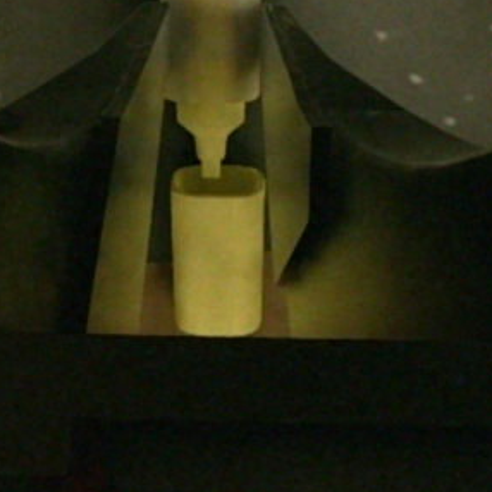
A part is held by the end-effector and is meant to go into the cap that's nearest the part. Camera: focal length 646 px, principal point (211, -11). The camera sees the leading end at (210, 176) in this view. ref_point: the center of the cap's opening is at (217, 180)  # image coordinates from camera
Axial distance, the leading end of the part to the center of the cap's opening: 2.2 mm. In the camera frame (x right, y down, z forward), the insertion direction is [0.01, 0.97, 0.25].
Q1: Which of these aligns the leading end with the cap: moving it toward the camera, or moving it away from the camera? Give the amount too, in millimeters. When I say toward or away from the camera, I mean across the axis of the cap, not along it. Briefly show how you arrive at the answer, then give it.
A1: Leading end at (210, 176), cap at (217, 180)
Gap along the axis ≈ 2.2 mm
Pushed straight in, it lands at (210, 184)
Its miss has a component of 3.6 px toward the camera
Scale that way ≈ 2.11 px/mm
Offset = 3.6 / 2.11 = 1.7 mm
=> 1.7 mm away
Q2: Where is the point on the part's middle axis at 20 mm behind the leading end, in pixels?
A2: (210, 102)
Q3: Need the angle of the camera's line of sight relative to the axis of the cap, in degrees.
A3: 59
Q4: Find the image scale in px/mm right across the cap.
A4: 3.9
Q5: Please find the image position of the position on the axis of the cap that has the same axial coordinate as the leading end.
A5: (217, 172)
